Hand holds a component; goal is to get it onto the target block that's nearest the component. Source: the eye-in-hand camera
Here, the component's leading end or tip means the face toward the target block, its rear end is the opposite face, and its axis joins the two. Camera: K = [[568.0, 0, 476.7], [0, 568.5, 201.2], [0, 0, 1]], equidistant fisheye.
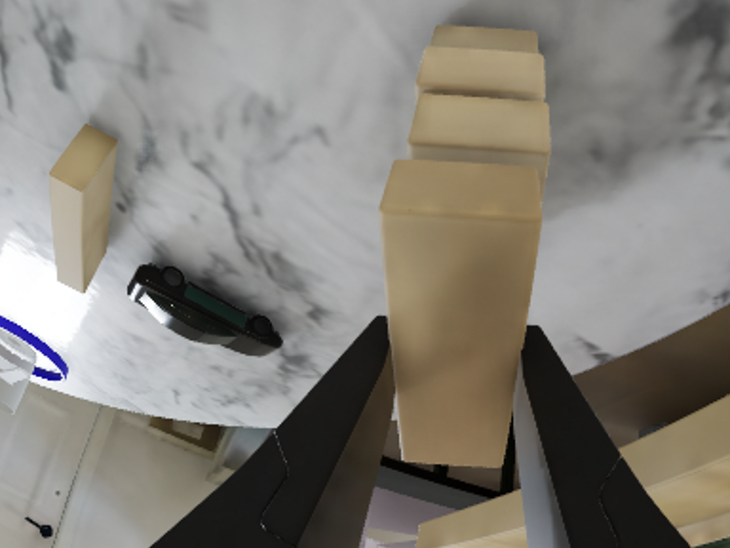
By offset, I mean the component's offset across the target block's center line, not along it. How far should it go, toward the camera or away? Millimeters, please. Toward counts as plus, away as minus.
-2.8 mm
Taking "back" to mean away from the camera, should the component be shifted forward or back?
back
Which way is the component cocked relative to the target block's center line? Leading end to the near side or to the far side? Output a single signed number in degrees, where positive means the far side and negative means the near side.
11.0
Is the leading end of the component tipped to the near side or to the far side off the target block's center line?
far side
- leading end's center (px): (459, 317)
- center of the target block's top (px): (472, 275)
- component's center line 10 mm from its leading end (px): (456, 356)
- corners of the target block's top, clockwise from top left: (404, 141), (553, 152), (515, 358), (421, 351)
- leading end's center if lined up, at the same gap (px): (467, 325)
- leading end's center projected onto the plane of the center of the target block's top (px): (464, 266)
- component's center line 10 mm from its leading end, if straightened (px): (454, 361)
